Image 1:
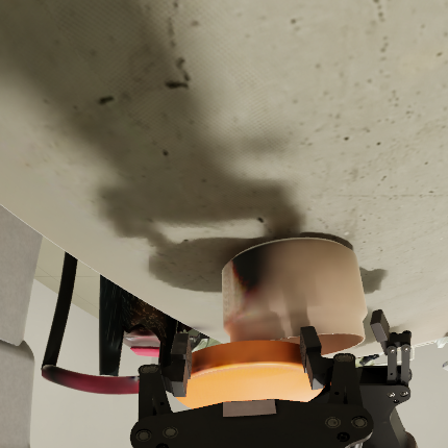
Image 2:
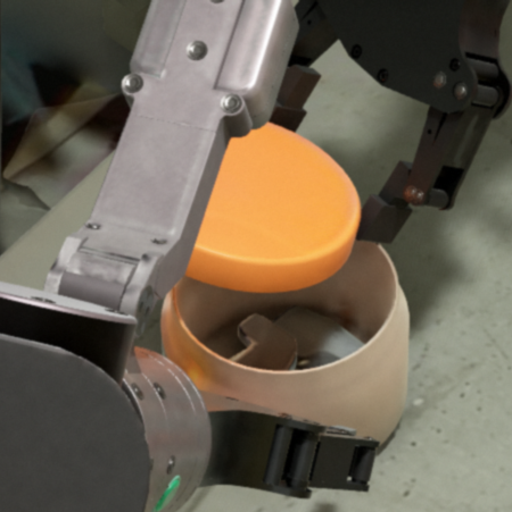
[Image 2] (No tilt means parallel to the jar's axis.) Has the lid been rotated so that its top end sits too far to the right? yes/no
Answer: yes
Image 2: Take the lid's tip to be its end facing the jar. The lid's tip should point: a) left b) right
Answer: b
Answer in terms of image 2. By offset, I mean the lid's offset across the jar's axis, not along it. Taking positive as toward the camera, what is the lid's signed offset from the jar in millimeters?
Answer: -25.5 mm
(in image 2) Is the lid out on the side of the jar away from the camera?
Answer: Yes
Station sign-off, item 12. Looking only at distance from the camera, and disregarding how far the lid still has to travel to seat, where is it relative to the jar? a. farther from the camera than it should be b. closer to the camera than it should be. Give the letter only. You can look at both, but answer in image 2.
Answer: a
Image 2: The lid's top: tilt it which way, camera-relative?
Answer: Toward the camera.
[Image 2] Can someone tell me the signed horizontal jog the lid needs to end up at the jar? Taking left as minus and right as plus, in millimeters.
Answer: +17.9 mm
